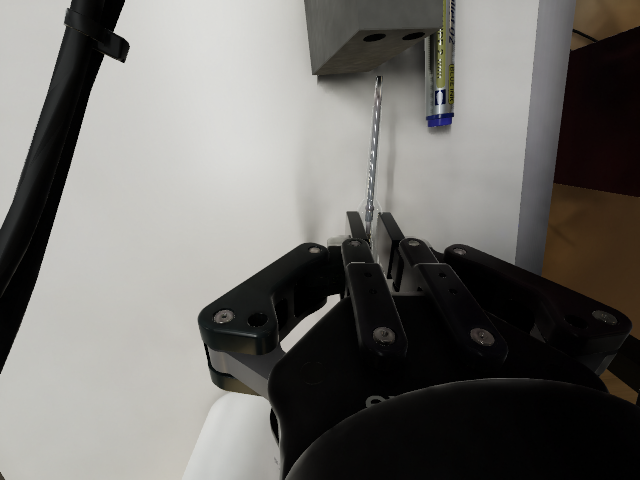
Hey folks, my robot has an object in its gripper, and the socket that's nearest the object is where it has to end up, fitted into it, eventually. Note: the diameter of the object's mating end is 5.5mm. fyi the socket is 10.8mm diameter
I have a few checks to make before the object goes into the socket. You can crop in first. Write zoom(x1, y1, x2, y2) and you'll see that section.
zoom(280, 0, 440, 160)
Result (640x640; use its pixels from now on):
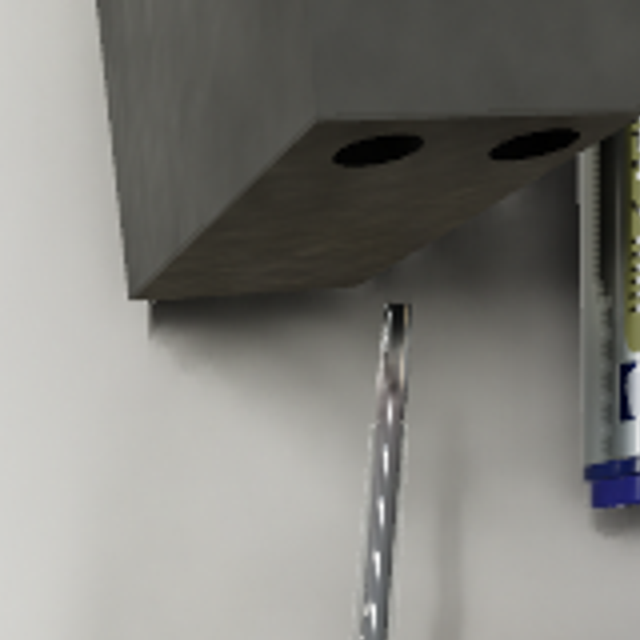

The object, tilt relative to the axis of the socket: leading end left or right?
Right

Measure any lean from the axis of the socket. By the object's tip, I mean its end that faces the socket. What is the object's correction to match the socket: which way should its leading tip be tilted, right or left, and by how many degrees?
Left, 8 degrees

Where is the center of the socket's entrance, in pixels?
[377, 151]

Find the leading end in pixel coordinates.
[398, 304]

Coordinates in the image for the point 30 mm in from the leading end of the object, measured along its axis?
[379, 558]

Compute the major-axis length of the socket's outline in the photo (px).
93 px

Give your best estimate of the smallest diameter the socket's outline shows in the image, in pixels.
28 px

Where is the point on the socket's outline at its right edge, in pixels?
[424, 142]

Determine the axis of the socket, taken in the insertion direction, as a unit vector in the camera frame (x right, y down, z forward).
[-0.11, -0.94, -0.31]

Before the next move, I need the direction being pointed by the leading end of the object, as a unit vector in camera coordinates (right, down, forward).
[0.03, -0.96, -0.27]

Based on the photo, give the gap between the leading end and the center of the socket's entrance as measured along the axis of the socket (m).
0.0162 m

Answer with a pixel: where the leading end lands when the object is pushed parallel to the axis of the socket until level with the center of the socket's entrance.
[391, 154]
